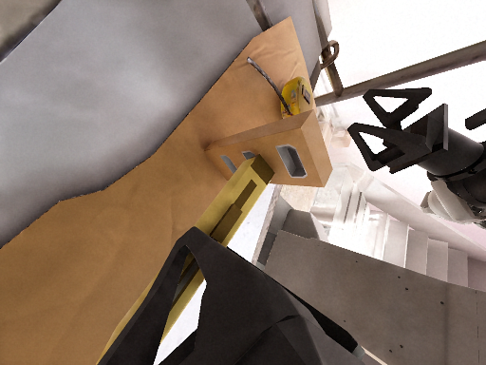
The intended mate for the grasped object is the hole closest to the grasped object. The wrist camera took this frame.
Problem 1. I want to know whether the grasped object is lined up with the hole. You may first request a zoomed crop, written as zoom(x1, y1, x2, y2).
zoom(190, 120, 330, 260)
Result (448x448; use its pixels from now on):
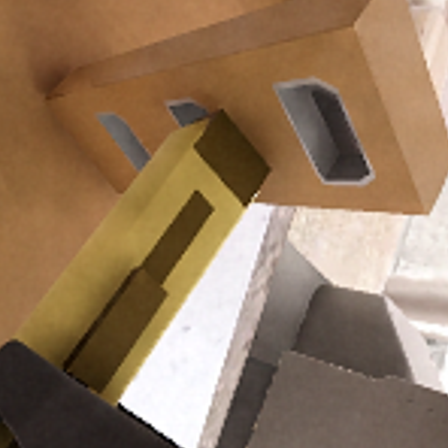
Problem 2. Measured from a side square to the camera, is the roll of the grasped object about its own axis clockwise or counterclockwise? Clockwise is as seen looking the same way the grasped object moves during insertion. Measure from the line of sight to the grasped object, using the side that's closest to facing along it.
Clockwise
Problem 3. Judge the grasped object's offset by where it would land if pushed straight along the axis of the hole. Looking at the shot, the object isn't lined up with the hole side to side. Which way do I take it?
Left
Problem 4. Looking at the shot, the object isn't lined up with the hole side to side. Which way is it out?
Right
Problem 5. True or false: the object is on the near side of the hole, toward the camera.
True
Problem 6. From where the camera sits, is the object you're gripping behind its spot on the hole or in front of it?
In front
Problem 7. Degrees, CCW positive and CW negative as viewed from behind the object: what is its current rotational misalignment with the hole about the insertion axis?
11°
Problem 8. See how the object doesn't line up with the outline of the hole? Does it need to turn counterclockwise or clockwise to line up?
clockwise
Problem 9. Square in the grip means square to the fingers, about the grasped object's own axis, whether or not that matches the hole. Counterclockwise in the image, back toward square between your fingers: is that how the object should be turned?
No
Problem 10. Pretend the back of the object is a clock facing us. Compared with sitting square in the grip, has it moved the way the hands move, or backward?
It has moved backward, 10°.
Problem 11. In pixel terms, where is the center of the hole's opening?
[208, 142]
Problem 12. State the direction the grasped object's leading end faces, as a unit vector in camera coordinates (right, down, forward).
[0.54, -0.72, 0.43]
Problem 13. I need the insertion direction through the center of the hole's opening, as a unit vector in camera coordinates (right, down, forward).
[0.56, -0.71, 0.42]
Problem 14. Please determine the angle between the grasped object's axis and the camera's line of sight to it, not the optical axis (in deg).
55
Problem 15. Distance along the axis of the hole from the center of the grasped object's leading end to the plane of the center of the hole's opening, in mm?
1.2 mm
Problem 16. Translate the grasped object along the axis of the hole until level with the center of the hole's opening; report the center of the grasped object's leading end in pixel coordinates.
[234, 141]
